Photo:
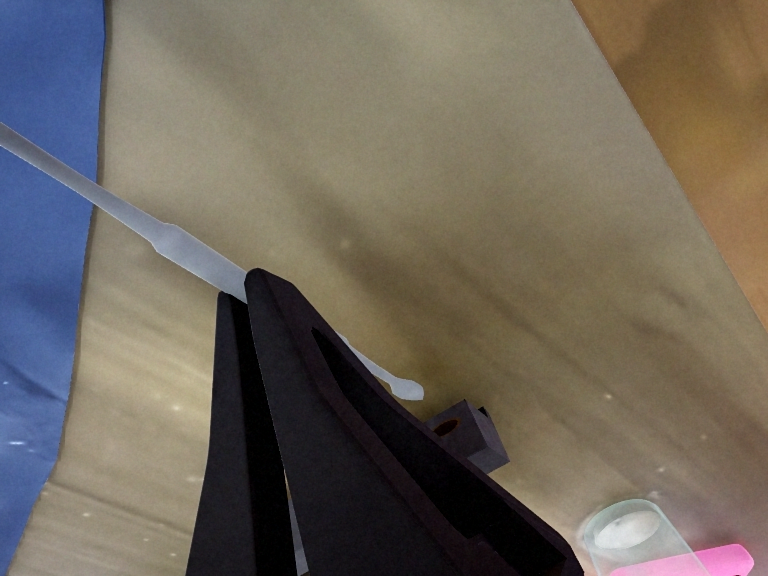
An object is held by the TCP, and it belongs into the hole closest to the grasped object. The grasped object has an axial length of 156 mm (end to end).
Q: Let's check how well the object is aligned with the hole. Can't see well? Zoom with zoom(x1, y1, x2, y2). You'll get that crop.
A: zoom(380, 350, 480, 450)
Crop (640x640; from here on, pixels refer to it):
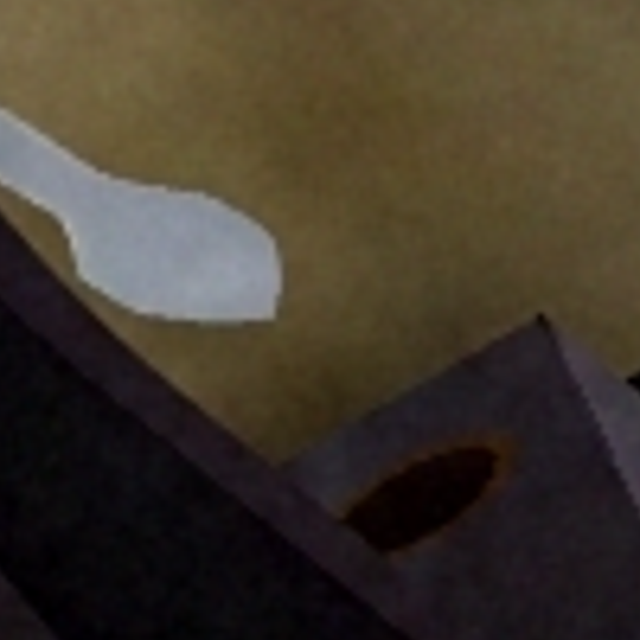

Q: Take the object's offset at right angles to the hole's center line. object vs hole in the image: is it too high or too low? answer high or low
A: high

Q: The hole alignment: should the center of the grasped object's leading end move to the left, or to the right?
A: right

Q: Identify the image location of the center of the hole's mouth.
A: x=413, y=503

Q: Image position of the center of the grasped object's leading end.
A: x=270, y=315

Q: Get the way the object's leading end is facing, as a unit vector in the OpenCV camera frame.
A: [0.45, 0.41, 0.80]

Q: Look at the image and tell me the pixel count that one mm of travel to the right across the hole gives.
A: 19.5

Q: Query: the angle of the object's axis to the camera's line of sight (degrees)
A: 28

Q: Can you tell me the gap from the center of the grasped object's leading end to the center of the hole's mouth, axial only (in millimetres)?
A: 8

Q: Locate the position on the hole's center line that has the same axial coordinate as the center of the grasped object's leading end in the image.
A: x=353, y=465

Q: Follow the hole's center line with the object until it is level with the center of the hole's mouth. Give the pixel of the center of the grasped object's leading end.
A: x=331, y=357
